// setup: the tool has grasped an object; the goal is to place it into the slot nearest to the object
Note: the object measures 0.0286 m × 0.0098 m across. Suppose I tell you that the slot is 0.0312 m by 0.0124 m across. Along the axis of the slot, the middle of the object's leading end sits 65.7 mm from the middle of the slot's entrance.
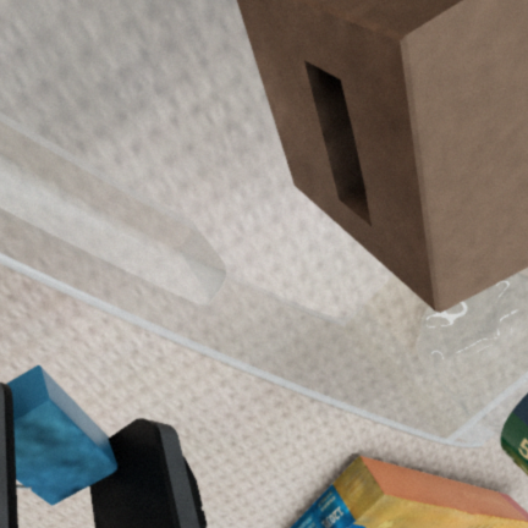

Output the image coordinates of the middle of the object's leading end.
(82, 419)
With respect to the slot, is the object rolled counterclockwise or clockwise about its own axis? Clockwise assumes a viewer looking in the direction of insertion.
Clockwise
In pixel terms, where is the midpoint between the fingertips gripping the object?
(56, 450)
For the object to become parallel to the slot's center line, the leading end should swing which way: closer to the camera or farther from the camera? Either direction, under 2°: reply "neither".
neither
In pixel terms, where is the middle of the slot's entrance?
(340, 148)
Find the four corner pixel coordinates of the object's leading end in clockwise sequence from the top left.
(39, 363), (108, 434), (120, 469), (49, 400)
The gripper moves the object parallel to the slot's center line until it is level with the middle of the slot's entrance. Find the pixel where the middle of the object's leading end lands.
(406, 241)
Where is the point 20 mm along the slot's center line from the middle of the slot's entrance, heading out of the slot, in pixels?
(241, 207)
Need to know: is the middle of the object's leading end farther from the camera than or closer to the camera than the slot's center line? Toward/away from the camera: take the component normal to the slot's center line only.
Closer
